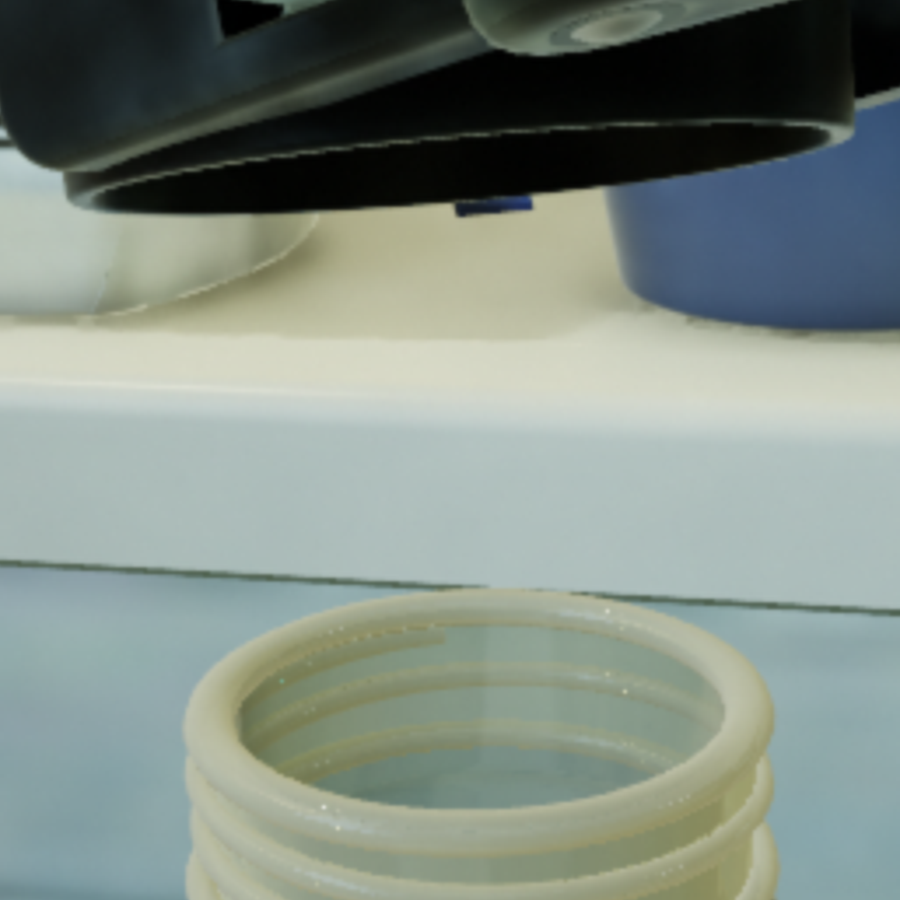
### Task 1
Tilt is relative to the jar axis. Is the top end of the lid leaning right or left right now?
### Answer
Left
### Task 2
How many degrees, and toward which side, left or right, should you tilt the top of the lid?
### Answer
4 degrees, right
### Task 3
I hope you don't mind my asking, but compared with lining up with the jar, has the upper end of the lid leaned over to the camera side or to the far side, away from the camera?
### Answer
Far side
